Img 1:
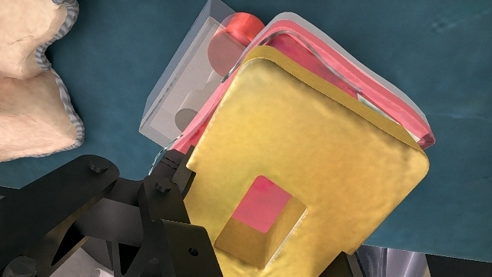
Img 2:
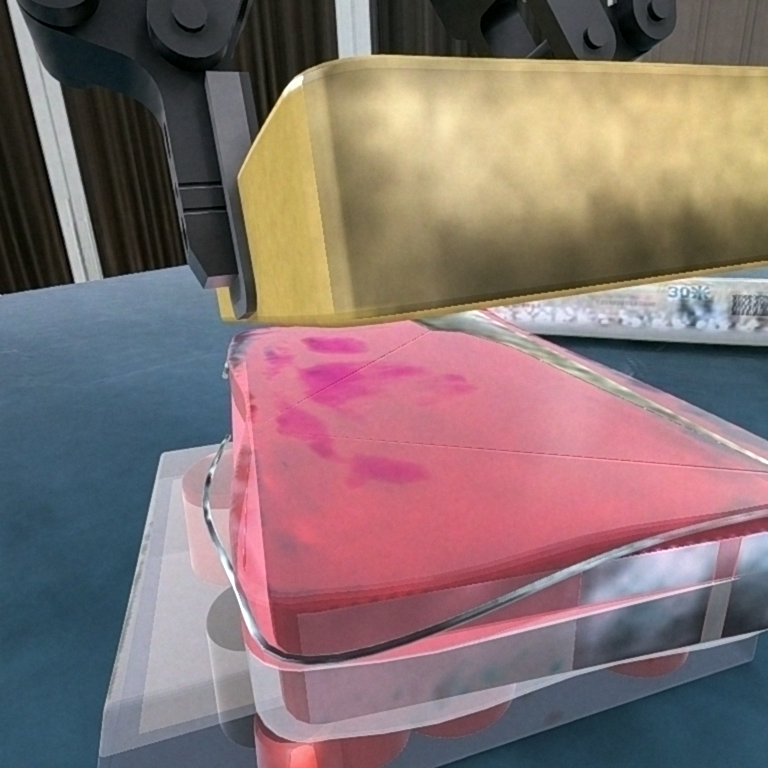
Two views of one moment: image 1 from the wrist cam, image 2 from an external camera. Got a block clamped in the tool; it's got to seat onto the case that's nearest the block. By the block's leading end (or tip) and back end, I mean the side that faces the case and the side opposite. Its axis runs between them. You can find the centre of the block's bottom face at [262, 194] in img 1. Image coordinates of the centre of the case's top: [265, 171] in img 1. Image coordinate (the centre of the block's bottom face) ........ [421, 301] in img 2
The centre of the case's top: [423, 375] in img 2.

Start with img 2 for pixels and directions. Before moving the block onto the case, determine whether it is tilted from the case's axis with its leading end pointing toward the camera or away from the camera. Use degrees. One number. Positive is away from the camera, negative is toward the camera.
-11
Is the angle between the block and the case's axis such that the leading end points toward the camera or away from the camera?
Toward
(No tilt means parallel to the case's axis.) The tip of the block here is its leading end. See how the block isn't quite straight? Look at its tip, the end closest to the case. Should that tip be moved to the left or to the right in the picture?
Left
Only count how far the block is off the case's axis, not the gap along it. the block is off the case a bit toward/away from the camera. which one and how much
away, 1.0 mm
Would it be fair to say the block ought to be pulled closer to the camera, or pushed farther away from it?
pulled
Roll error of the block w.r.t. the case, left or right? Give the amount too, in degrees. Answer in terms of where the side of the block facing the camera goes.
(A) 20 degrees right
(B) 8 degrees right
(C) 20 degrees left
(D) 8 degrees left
B
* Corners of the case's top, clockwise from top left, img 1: [281, 8], [441, 141], [256, 268], [137, 193]
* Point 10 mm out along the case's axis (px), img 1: [262, 185]
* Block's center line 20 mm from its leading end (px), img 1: [259, 222]
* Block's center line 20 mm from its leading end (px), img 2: [409, 203]
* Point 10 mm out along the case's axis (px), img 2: [422, 331]
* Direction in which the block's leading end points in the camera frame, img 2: [0.12, 0.98, 0.16]
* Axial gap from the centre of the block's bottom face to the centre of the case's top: 16.2 mm
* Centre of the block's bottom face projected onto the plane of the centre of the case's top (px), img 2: [422, 374]
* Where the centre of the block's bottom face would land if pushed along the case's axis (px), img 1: [267, 170]
